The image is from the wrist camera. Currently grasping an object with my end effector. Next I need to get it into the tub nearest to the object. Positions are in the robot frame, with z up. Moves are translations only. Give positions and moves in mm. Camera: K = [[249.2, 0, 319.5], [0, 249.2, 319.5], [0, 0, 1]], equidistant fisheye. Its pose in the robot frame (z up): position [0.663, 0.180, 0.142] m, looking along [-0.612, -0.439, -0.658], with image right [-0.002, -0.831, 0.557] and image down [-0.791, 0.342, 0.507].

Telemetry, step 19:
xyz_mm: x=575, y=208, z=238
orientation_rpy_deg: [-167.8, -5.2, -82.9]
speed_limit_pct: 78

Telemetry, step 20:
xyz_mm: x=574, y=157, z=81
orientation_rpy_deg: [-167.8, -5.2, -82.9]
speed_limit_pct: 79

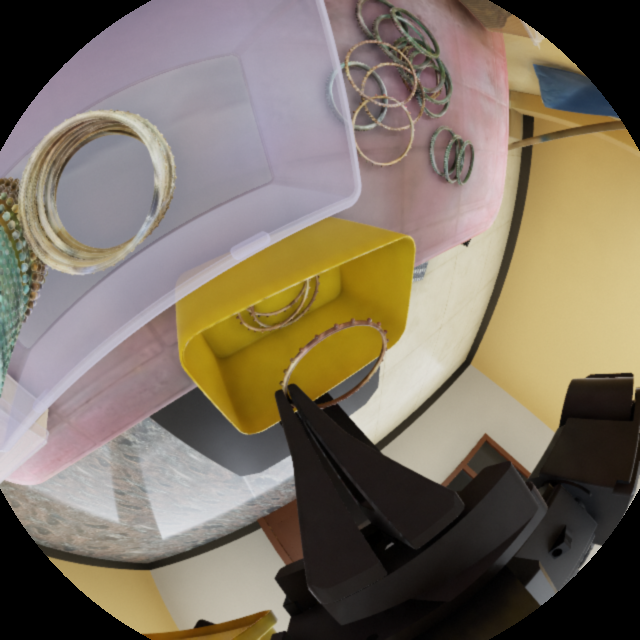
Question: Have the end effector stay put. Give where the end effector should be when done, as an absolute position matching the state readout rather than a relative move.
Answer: x=574, y=157, z=81
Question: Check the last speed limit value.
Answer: 79%
